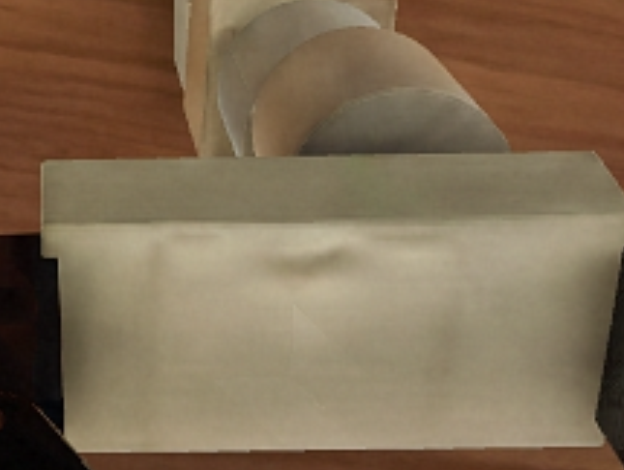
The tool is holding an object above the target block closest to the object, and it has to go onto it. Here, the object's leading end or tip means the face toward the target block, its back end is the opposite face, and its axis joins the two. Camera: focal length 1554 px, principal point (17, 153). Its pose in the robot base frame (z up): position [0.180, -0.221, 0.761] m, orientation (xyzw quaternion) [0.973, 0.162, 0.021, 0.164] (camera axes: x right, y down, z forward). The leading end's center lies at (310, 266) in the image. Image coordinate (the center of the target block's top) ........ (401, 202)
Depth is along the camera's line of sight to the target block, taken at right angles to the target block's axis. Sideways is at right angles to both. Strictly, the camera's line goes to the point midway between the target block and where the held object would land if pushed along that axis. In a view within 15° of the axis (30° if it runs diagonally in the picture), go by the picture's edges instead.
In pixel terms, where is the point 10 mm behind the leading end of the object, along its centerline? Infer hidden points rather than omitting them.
(324, 314)
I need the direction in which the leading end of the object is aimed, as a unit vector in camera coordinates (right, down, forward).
[0.02, -0.44, 0.90]
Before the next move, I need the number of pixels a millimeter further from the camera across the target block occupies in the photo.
7.6
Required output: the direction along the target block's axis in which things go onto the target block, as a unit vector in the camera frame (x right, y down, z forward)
[0.01, -0.33, 0.95]
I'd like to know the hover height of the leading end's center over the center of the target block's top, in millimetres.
14.1
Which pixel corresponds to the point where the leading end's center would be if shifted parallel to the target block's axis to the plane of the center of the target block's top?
(290, 220)
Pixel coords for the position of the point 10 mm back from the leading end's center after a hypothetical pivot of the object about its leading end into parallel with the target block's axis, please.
(325, 304)
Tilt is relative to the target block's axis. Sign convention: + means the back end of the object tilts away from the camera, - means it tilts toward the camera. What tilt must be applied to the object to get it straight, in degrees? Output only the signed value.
-6
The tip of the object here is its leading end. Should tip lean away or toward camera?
away
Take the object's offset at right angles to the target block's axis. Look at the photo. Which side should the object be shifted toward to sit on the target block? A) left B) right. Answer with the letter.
B
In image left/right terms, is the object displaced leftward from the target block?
Yes
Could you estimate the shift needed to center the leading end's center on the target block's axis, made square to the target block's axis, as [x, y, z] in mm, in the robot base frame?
[11.7, 6.5, 0.0]
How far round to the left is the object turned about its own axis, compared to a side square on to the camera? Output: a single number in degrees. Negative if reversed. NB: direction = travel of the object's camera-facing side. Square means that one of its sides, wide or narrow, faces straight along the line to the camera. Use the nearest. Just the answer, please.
-18
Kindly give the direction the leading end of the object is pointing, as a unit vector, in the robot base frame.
[-0.03, 0.12, -0.99]
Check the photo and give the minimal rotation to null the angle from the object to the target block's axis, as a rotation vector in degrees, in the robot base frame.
[-7, -2, 0]
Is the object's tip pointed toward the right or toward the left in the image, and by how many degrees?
Toward the right, 4°
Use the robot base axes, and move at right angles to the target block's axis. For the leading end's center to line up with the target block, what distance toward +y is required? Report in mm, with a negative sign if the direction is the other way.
6.5
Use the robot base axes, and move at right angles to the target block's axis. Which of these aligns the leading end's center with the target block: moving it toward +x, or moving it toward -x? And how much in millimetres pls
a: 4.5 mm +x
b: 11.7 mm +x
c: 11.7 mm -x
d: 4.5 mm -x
b
